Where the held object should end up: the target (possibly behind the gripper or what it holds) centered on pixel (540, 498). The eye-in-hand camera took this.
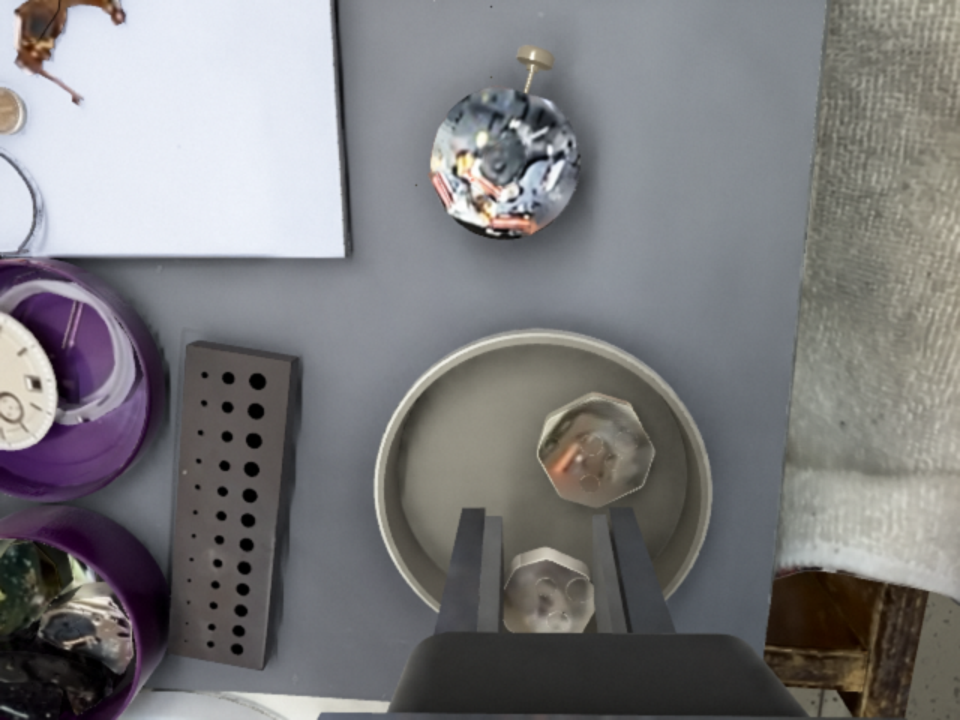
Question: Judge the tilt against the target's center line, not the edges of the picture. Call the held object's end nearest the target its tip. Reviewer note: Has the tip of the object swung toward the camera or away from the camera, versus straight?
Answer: The tip has swung 4° toward the camera.

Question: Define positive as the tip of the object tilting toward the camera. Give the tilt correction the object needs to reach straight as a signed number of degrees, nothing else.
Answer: -4

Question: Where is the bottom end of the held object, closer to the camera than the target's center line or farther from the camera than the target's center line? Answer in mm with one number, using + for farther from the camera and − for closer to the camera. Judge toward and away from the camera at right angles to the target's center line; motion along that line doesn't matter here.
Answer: 10.4

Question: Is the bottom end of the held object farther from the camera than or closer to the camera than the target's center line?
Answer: farther

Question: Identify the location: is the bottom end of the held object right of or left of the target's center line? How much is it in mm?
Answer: right, 0.8 mm
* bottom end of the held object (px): [546, 590]
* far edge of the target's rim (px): [543, 641]
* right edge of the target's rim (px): [702, 496]
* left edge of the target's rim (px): [383, 499]
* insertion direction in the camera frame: [0.07, -0.21, 0.98]
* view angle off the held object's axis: 33°
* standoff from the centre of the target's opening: 18.3 mm
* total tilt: 4°
